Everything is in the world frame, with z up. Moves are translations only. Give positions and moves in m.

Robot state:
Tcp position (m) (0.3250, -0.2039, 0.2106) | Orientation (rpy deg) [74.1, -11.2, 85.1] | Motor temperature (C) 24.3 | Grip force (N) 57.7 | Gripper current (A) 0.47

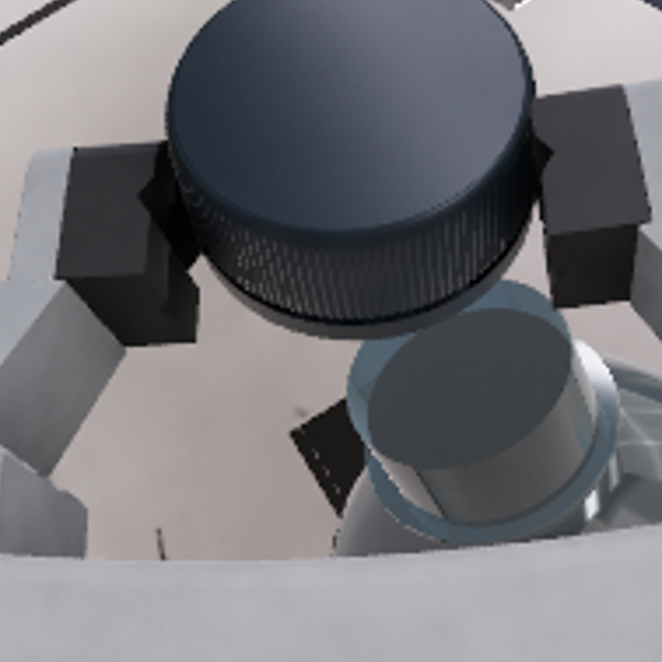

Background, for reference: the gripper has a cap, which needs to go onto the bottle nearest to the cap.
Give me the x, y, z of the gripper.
(0.3250, -0.2039, 0.2106)

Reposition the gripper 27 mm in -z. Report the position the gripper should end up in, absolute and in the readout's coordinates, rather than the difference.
(0.3250, -0.2039, 0.1836)

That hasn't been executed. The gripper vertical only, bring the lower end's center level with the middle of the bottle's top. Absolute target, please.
(0.3250, -0.2039, 0.1720)
